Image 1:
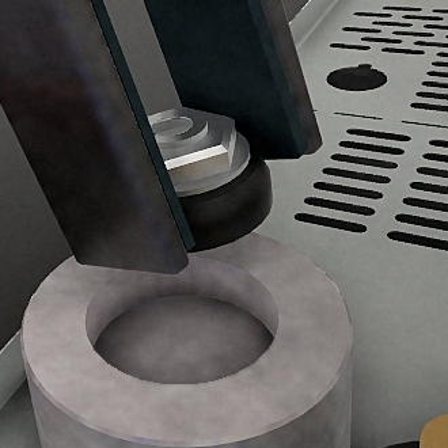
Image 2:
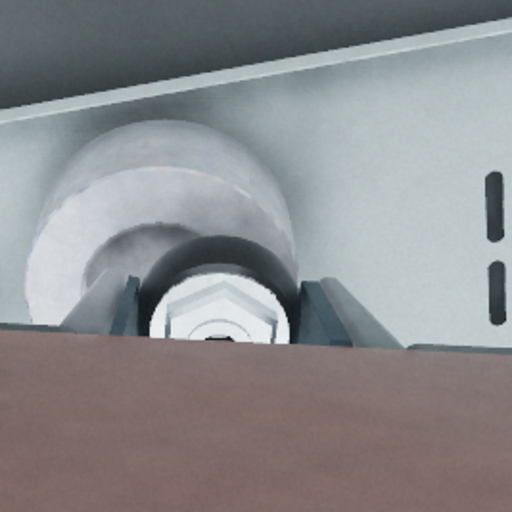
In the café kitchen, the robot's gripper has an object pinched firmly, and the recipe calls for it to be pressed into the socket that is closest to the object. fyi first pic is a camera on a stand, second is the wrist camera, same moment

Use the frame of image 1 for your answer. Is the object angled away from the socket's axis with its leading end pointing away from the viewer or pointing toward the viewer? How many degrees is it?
toward, 1 deg
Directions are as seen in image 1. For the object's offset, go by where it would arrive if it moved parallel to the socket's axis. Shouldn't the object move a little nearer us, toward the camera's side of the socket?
Yes
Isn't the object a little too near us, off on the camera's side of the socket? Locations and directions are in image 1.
No
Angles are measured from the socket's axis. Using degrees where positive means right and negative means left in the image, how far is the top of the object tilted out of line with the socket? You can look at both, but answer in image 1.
-3°
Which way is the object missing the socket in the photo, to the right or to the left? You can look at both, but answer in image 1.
It's missing it to the right.
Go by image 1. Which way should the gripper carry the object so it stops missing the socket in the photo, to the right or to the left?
It should carry it to the left.
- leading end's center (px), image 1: (183, 203)
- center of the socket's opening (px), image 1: (179, 314)
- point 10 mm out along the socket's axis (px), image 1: (175, 266)
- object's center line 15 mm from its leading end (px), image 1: (172, 126)
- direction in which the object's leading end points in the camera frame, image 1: [0.21, 0.89, 0.41]
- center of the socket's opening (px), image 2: (160, 295)
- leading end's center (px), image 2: (218, 310)
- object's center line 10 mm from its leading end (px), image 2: (218, 337)
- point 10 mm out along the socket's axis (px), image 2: (159, 321)
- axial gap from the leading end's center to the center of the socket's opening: 14.3 mm
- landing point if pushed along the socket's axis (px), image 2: (217, 271)
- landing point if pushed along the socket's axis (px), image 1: (189, 269)
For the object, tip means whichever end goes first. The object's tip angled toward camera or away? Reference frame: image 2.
away
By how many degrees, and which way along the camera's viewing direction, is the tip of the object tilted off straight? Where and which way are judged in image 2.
3° away from the camera
